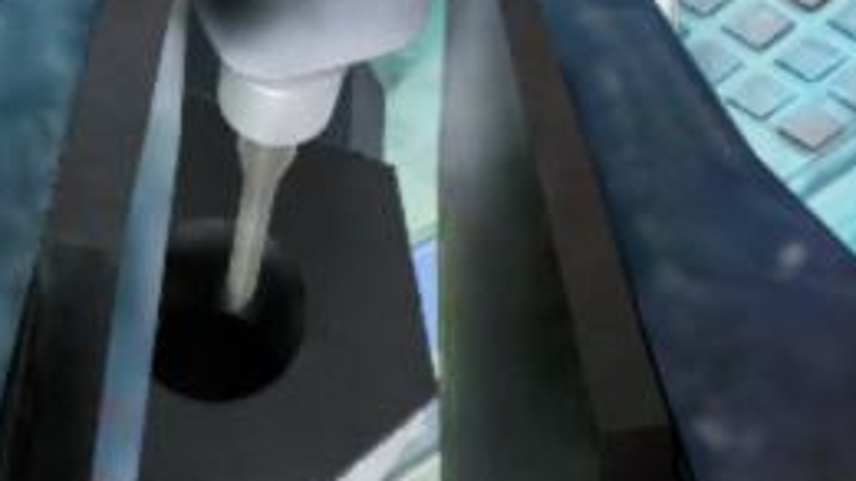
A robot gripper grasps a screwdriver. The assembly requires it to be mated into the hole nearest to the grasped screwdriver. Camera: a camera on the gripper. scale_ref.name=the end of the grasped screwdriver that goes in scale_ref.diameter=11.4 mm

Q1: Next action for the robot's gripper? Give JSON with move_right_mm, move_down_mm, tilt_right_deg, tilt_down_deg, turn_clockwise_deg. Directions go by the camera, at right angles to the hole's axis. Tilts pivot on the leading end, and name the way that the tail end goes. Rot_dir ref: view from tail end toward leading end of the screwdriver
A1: {"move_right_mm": -1.6, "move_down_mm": -0.8, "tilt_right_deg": -4, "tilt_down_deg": 19, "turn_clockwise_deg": 0}
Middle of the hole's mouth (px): (215, 309)
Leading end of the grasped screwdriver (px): (238, 301)
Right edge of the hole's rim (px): (308, 308)
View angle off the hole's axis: 11°
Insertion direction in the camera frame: [0.01, 0.30, 0.95]
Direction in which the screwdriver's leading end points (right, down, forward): [-0.06, 0.60, 0.80]

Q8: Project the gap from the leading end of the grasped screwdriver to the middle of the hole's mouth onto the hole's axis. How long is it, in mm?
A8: Can't tell exactly when looking along the axis: probably 0 to 11 mm. A side view would help.
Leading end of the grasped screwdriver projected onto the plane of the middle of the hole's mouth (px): (235, 319)
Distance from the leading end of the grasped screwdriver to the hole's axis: 1.8 mm
